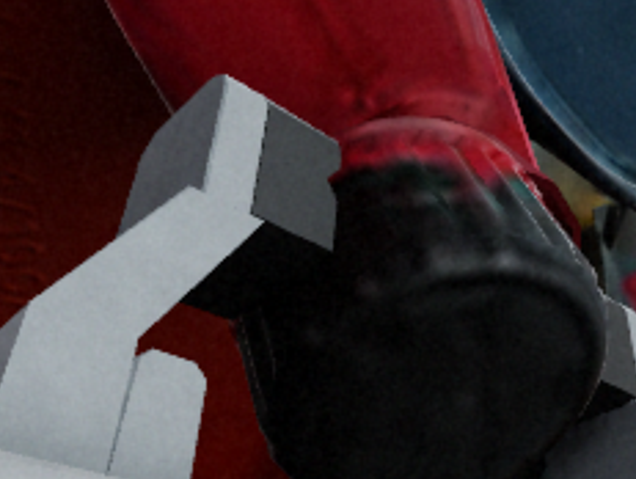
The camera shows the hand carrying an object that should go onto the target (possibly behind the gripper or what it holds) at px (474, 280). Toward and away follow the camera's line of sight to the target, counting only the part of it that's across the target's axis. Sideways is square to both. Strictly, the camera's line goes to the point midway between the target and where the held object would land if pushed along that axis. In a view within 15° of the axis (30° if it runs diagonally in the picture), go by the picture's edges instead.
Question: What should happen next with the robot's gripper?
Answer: Tilt the object's rear end 6° right and 3° closer to the camera, pivoting on its leading end. Shift the object 7.9 mm right and 14.7 mm farther from the camera. Then push it straight on.
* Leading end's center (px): (392, 265)
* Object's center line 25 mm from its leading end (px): (450, 384)
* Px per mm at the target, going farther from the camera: 5.1
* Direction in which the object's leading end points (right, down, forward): [-0.39, -0.48, 0.79]
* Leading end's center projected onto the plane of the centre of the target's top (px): (382, 250)
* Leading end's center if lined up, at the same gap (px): (487, 294)
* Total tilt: 7°
